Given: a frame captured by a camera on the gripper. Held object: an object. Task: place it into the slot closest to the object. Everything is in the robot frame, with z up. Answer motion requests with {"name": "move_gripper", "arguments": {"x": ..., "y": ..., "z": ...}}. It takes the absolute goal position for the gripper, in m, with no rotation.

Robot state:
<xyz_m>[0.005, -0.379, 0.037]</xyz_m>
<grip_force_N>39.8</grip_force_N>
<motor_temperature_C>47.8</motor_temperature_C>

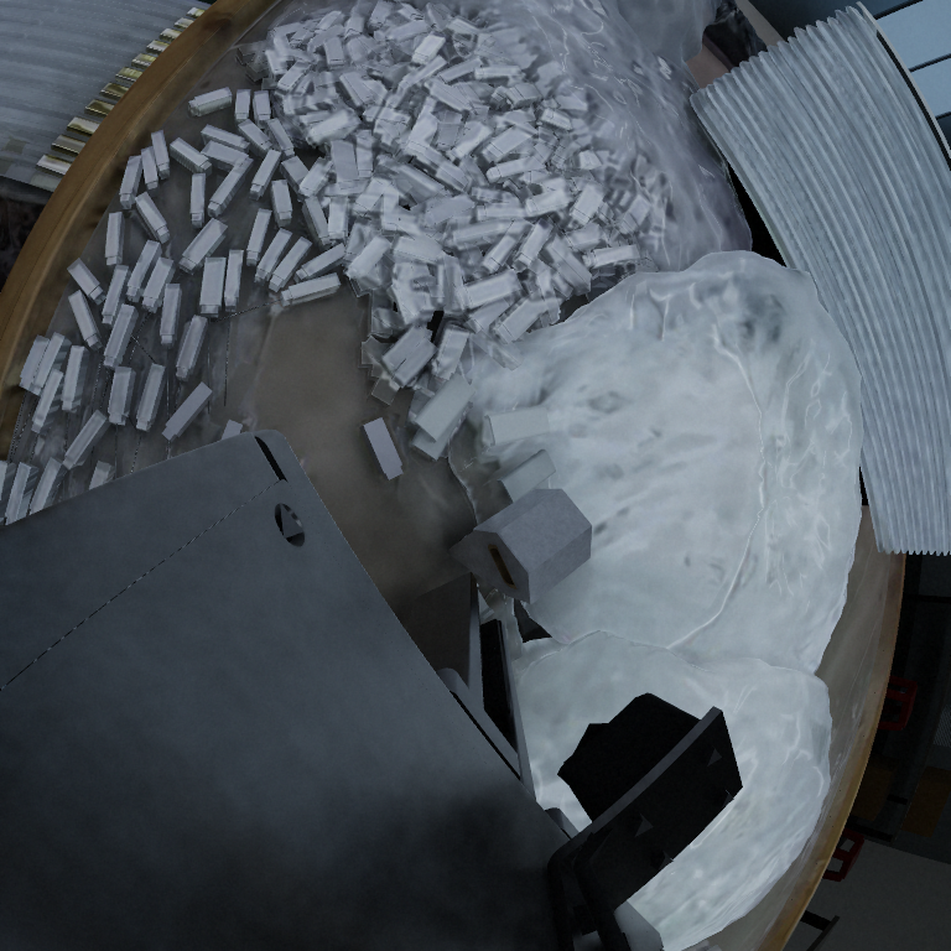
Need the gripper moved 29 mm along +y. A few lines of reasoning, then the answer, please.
Now at [0.005, -0.379, 0.037]
Move by [0.000, 0.029, 0.000]
x: 0.005 + 0.000 = 0.005
y: -0.379 + 0.029 = -0.350
z: 0.037 + 0.000 = 0.037
Answer: {"name": "move_gripper", "arguments": {"x": 0.005, "y": -0.350, "z": 0.037}}
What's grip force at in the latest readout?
39.8 N
